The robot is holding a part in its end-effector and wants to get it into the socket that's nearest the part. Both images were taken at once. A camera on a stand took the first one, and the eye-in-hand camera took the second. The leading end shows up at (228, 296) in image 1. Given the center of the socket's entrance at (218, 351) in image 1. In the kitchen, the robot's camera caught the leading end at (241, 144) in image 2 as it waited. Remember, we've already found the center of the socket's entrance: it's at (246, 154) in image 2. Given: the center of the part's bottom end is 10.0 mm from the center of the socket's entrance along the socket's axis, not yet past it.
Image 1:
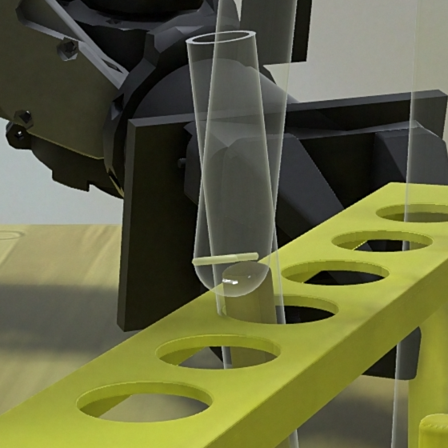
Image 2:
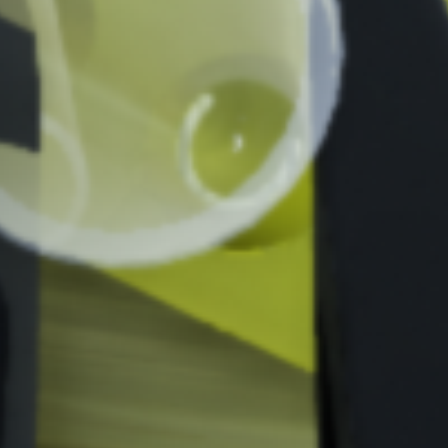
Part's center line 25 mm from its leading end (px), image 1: (241, 160)
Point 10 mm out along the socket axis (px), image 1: (217, 298)
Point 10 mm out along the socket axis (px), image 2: (257, 163)
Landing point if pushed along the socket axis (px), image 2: (231, 136)
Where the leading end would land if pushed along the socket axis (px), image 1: (228, 348)
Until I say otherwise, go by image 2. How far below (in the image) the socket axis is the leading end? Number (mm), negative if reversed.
-2.0
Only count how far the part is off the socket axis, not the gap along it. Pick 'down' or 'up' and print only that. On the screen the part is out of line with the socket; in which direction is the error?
up
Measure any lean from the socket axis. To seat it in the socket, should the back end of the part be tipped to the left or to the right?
right
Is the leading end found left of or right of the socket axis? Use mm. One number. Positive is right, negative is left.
-1.7
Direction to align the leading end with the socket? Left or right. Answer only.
Right
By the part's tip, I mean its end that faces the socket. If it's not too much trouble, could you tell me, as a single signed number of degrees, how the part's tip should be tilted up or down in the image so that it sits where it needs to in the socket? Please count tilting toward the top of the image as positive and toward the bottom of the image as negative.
+7°
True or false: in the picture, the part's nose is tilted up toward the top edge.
False
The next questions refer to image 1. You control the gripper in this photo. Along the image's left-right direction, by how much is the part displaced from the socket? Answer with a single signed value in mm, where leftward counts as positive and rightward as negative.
-1.9 mm
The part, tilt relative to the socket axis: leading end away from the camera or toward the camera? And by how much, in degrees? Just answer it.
9 degrees toward
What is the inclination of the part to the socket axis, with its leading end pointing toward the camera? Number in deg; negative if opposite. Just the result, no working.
9
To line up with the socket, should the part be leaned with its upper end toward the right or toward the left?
Its upper end should be leaned toward the left.
